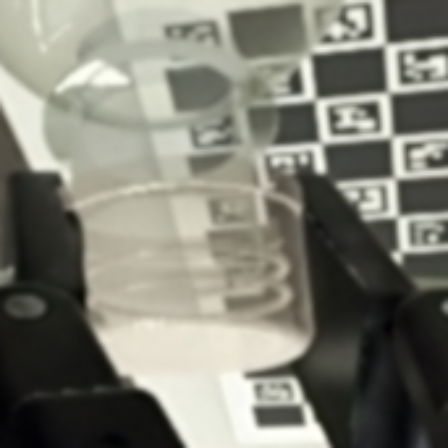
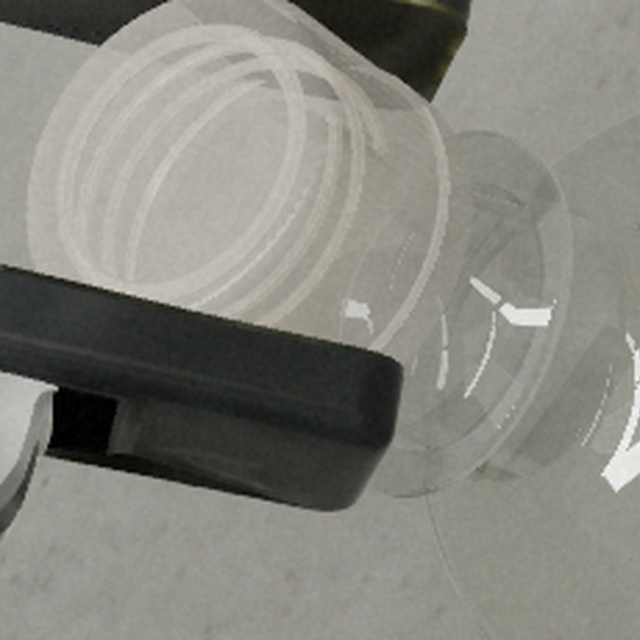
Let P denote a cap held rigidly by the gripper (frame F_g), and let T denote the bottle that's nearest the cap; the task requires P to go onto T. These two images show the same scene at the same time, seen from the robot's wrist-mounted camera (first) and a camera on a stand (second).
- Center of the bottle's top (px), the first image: [159, 135]
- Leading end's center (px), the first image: [175, 199]
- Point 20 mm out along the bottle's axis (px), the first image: [166, 261]
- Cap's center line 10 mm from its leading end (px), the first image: [180, 276]
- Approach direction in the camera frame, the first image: [0.06, -0.75, 0.66]
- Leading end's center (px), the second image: [308, 252]
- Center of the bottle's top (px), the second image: [417, 305]
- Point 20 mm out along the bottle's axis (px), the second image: [227, 234]
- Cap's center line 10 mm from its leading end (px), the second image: [239, 203]
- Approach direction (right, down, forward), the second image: [0.79, 0.26, 0.56]
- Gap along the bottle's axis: 11.1 mm
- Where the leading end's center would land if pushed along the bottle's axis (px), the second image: [413, 291]
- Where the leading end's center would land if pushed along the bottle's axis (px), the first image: [170, 132]
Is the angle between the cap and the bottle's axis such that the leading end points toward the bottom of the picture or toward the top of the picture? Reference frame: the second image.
Down
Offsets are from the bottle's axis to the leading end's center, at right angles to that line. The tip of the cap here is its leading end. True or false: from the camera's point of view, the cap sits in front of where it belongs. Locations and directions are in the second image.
False
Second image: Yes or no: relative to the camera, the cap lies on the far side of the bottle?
Yes
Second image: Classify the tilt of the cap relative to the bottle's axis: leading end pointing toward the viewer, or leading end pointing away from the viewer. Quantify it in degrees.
14 degrees away
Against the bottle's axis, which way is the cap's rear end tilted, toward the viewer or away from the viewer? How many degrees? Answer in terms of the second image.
14 degrees toward
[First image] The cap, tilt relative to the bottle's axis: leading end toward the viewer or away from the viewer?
Toward
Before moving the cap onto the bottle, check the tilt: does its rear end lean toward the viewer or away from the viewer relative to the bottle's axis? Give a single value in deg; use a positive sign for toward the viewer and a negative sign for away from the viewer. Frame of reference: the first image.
-17
